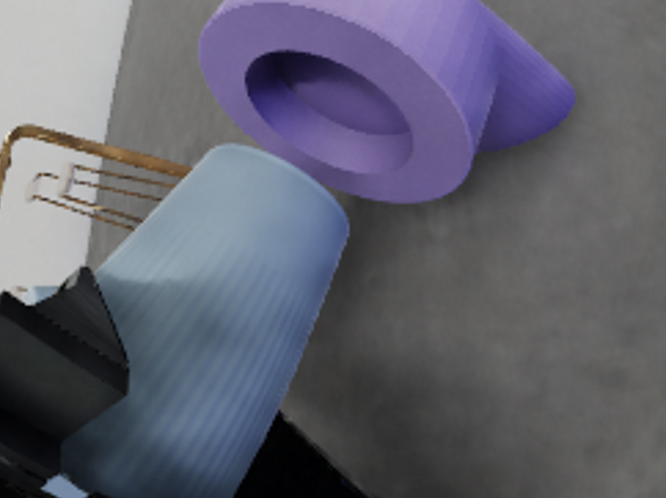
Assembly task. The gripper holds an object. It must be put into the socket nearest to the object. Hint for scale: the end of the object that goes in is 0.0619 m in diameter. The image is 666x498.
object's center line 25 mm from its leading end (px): (241, 254)
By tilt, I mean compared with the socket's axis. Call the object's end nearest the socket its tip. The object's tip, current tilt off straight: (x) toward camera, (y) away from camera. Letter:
y
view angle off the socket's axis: 60 deg
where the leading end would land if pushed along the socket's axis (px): (308, 140)
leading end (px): (277, 195)
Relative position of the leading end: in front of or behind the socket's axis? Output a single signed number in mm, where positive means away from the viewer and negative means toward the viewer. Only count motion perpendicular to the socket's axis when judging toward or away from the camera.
20.6
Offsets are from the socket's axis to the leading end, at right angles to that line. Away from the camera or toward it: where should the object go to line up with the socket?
Toward it
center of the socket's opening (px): (326, 118)
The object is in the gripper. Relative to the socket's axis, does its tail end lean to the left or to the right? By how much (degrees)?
1 deg left
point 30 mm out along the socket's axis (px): (285, 190)
